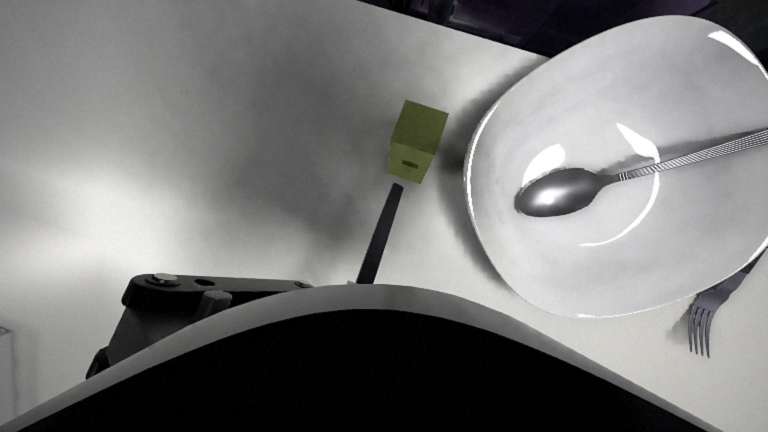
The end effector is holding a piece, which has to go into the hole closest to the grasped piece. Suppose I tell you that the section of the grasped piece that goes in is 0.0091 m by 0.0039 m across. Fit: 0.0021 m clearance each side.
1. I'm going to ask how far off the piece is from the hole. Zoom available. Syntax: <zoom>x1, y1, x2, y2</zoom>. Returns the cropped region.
<zoom>350, 120, 450, 220</zoom>
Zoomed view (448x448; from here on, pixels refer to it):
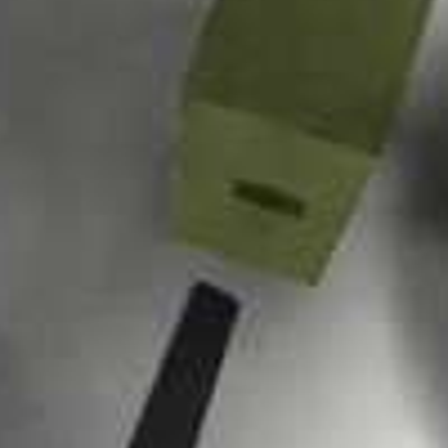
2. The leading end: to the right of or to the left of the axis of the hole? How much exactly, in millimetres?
left, 2.8 mm
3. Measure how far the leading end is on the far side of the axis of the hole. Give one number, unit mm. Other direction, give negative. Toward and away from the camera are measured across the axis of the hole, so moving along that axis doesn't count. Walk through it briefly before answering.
Leading end at [218, 290], hole at [268, 198]
Gap along the axis ≈ 20.7 mm
Pushed straight in, it lands at [258, 178]
Its miss has a component of 14.9 px to the near side
Scale that way ≈ 2.65 px/mm
Offset = 14.9 / 2.65 = 5.6 mm
Answer: -5.6
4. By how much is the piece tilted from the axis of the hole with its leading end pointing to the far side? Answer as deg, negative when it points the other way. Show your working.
If it were straight, the piece would be seen about 70° from end-on
It's seen about 64° from end-on
Its back end leans 70 - 64 = 6° to the near side, so its leading end points to the far side
Answer: 6
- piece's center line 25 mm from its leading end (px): [169, 428]
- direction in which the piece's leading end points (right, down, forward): [0.32, -0.90, 0.30]
